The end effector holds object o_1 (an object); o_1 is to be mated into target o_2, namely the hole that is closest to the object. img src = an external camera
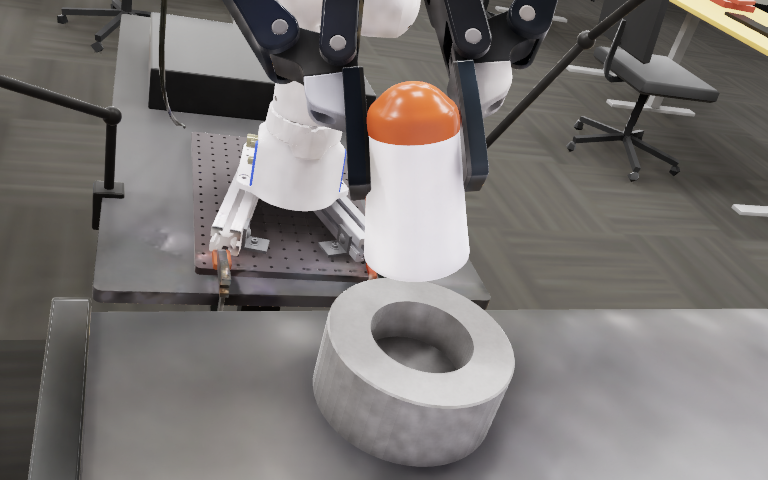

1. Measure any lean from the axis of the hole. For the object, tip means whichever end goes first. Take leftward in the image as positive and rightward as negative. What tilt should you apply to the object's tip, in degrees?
16°

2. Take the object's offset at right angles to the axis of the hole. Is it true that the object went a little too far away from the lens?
Yes

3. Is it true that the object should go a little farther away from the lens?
No

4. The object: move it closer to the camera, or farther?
Closer

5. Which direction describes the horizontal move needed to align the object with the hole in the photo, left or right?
Right
